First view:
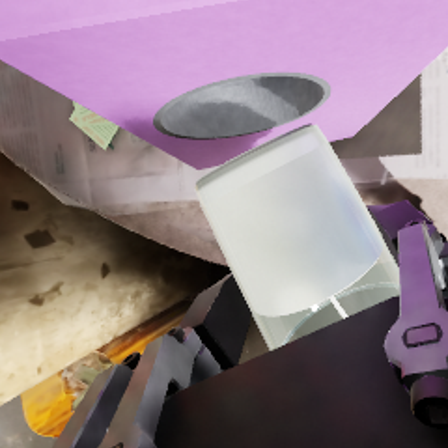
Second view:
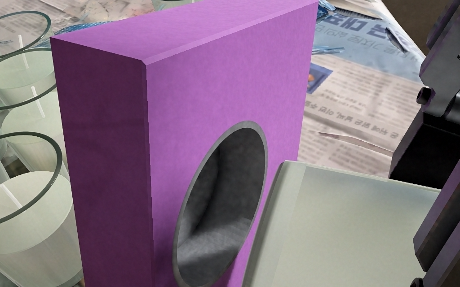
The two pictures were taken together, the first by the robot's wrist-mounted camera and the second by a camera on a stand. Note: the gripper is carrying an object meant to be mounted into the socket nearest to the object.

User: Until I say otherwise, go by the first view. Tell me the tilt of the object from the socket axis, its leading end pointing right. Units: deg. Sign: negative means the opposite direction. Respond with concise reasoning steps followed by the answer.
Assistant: Leading end at (254, 153)
50 mm back along its center line: (311, 262)
If it were straight, that would be at (285, 276)
The difference has a component of 29.6 px right
At about 2.43 px/mm, that's 29.6 / 2.43 = 12.2 mm
Its rear end leans asin(12.2 / 50) = 14° that way, so its leading end points left
So: -14
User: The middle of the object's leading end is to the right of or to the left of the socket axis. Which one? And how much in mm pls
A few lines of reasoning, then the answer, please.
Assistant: Leading end at (254, 153), socket at (246, 112)
Gap along the axis ≈ 14.6 mm
Pushed straight in, it lands at (245, 116)
Its miss has a component of 1.9 px left
Scale that way ≈ 2.64 px/mm
Offset = 1.9 / 2.64 = 0.7 mm
So: left, 0.7 mm
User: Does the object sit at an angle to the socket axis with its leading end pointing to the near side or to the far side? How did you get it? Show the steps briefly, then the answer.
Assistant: If it were straight, the object would be seen about 80° from end-on
It's seen about 86° from end-on
Its rear end leans 86 - 80 = 6° to the far side, so its leading end points to the near side
So: near side
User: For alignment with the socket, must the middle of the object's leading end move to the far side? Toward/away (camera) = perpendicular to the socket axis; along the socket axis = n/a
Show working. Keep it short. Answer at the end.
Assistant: The first view: leading end at (254, 153), socket at (246, 112)
The second view: leading end at (261, 230), socket at (227, 207)
Let g be the gap along the axis, d the offset away from the first view's camera, and s the offset to the right in the first view
s ≈ -0.7 mm
In the first view it looks 15.0 mm out along the axis: 0.96 g + 0.29 d = 15.0
In the second view it looks 3.2 mm across the axis (down is positive): 0.77 d - 0.64 s = 3.2
Solving: g = 14.5 mm, d = 3.6 mm
So: no
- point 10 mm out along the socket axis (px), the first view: (253, 139)
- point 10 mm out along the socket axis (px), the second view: (251, 216)
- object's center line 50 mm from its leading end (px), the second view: (405, 277)
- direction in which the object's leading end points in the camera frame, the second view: [-0.94, -0.27, 0.18]
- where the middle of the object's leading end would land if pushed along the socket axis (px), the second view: (225, 216)
